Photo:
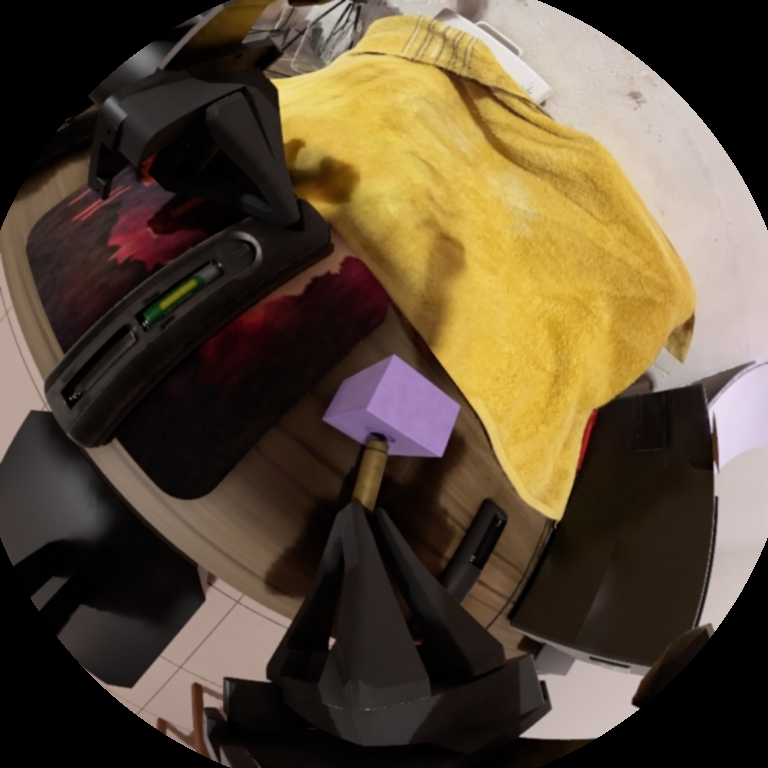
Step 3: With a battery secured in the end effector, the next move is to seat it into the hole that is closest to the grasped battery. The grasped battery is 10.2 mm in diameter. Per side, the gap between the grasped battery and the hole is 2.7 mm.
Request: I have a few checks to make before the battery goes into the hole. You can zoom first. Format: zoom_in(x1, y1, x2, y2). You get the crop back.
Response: zoom_in(300, 390, 420, 510)
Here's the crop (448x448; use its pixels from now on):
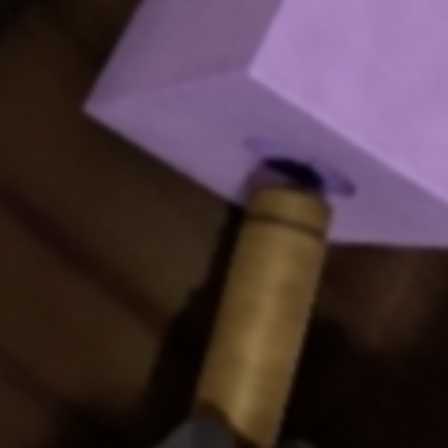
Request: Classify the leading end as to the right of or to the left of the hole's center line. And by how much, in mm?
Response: right, 0.8 mm
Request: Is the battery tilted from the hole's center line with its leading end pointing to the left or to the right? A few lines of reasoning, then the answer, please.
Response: Leading end at [296, 188]
20 mm back along its center line: [253, 348]
If it were straight, that would be at [224, 337]
The difference has a component of 30.9 px to the right
At about 8.65 px/mm, that's 30.9 / 8.65 = 3.6 mm
Its rear end leans asin(3.6 / 20) = 10° that way, so its leading end points to the left
Final answer: left
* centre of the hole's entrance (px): [299, 167]
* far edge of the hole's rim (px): [293, 180]
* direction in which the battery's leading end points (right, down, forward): [0.24, -0.88, 0.41]
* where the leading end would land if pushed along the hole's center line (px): [309, 160]
